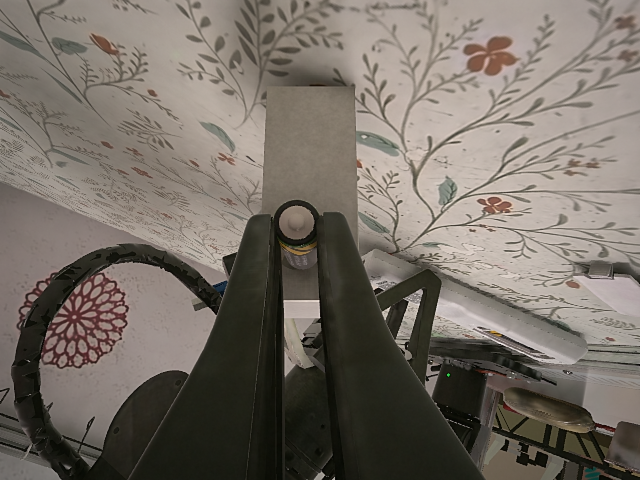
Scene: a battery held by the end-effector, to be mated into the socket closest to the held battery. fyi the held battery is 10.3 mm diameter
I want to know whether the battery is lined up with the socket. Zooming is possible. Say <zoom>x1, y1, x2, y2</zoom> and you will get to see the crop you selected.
<zoom>260, 190, 380, 310</zoom>
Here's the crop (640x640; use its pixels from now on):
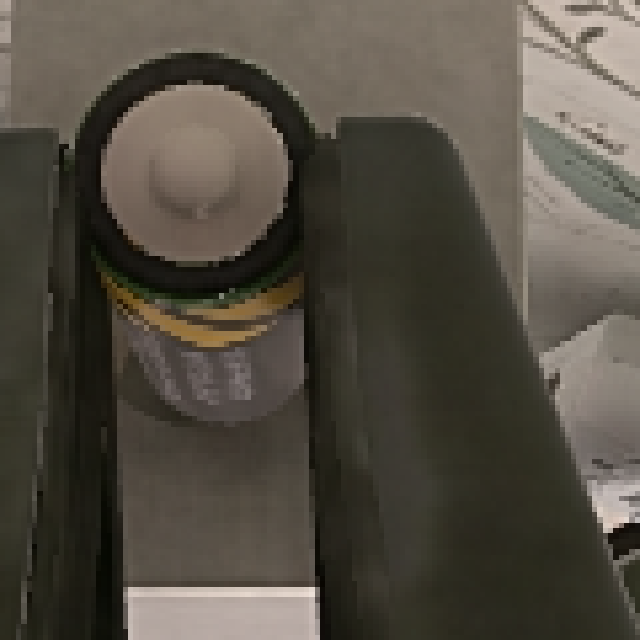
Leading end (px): (227, 337)
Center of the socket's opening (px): (206, 298)
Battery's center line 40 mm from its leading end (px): (198, 190)
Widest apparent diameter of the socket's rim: 266 px
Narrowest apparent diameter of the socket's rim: 252 px
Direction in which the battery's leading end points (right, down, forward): [-0.01, 0.18, 0.98]
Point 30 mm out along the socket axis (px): (175, 115)
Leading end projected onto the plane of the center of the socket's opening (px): (228, 342)

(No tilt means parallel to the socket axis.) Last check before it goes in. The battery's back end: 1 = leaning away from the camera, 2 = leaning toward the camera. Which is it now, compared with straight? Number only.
2

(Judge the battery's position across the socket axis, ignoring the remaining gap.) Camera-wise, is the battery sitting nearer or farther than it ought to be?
nearer

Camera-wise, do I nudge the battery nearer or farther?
farther
